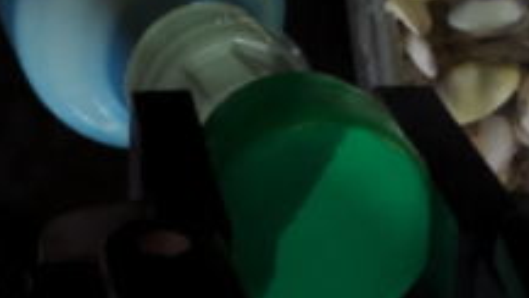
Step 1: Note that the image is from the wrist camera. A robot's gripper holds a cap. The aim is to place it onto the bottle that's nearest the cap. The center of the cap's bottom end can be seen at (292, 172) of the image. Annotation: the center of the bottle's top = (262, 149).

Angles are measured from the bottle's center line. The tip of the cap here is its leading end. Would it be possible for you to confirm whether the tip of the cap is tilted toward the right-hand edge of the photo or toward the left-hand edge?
It is tilted toward the right-hand edge.

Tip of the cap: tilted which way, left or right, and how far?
7° to the right

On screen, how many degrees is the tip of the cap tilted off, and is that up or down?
2°, down

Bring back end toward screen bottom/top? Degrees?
Toward screen bottom, 2°

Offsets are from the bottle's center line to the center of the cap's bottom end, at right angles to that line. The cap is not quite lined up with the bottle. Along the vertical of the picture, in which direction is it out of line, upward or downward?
Upward

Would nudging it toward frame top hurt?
Yes
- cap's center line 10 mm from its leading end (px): (308, 200)
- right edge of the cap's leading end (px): (396, 170)
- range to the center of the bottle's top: 17.8 cm
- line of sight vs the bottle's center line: 27 deg
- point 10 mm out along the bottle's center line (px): (286, 177)
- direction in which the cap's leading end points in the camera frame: [-0.03, -0.29, 0.96]
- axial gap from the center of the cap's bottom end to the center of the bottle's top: 12.6 mm
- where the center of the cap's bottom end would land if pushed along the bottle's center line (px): (261, 136)
